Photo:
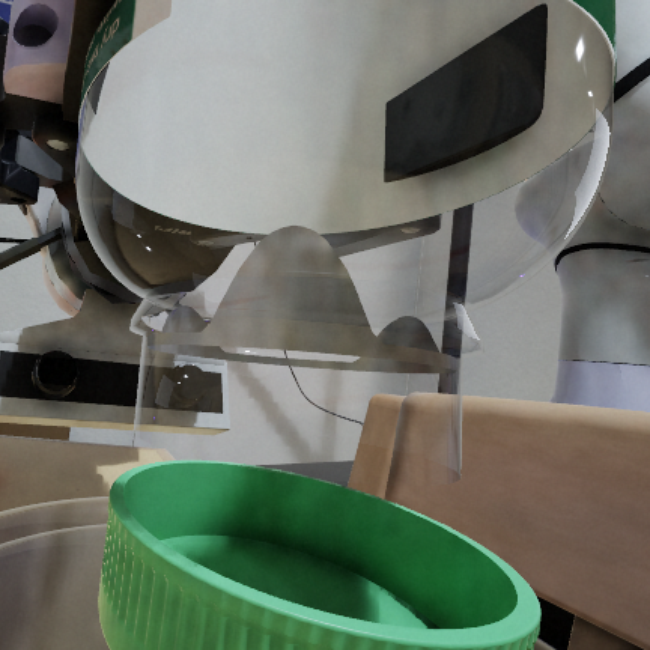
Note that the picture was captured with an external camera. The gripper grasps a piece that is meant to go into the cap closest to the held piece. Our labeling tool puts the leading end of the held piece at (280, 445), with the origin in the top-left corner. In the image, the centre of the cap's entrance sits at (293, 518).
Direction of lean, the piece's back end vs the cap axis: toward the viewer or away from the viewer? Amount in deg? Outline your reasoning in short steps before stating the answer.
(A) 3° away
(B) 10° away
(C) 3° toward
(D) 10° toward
Leading end at (280, 445)
50 mm back along its center line: (297, 167)
If it were straight, that would be at (315, 159)
The difference has a component of 6.4 px away from the viewer
At about 2.36 px/mm, that's 6.4 / 2.36 = 2.7 mm
Its back end leans asin(2.7 / 50) = 3° that way, so its leading end points toward the viewer
So: A
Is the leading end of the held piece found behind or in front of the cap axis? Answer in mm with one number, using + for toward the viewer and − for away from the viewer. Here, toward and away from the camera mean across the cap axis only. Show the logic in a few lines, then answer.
Leading end at (280, 445), cap at (293, 518)
Gap along the axis ≈ 10.4 mm
Pushed straight in, it lands at (272, 506)
Its miss has a component of 6.9 px away from the viewer
Scale that way ≈ 1.99 px/mm
Offset = 6.9 / 1.99 = 3.5 mm
So: -3.5
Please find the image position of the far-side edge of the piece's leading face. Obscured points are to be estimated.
(284, 430)
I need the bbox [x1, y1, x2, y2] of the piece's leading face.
[134, 422, 460, 486]
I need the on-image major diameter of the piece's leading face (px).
330 px
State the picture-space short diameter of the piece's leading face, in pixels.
44 px
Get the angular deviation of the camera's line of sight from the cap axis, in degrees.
72°
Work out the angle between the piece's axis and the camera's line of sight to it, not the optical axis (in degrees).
83°
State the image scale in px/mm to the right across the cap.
6.7
